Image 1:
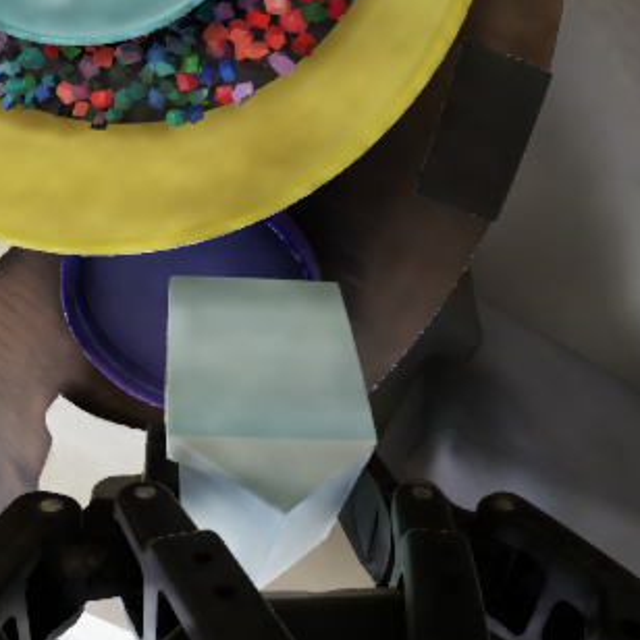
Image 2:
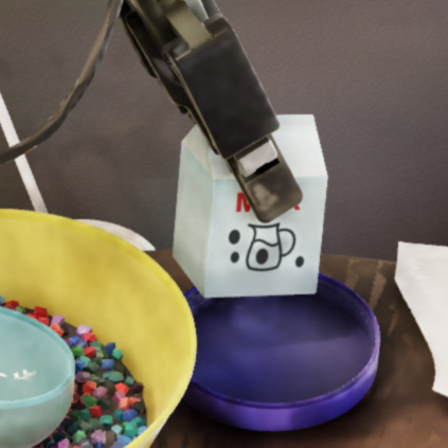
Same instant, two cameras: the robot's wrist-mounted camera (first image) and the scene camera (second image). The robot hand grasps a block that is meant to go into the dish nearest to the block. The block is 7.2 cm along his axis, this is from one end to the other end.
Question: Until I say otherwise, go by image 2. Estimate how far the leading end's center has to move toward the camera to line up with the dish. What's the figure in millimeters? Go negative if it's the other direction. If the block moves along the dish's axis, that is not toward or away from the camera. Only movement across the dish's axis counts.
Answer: 21

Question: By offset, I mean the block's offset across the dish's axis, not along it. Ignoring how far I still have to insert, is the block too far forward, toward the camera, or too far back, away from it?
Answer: It's too far back.

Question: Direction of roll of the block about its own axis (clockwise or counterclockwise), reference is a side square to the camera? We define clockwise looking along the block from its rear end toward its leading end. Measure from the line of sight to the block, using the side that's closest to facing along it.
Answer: Counterclockwise

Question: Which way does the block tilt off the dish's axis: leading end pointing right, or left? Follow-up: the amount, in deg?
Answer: Left, 5 degrees

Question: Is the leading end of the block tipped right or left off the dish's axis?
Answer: Left

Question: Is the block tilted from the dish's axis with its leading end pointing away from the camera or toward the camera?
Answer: Toward

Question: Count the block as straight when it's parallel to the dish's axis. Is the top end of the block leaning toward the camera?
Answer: No

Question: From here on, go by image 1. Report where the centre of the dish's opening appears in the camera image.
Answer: (183, 313)

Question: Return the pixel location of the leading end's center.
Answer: (245, 338)

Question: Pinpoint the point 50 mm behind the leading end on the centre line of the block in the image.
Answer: (254, 480)

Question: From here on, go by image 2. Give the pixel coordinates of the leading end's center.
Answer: (243, 275)

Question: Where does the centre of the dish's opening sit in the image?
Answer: (271, 332)

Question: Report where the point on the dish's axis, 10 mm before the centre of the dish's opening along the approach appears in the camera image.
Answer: (271, 315)

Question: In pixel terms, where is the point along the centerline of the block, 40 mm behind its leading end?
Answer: (250, 188)

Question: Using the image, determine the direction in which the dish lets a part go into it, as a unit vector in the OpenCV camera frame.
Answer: [0.03, 0.79, 0.61]

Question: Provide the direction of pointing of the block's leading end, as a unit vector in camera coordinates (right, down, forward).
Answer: [-0.06, 0.94, 0.33]

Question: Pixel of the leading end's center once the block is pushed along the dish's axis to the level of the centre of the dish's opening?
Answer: (243, 300)

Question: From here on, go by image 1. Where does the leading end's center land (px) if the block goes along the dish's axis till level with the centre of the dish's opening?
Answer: (253, 314)
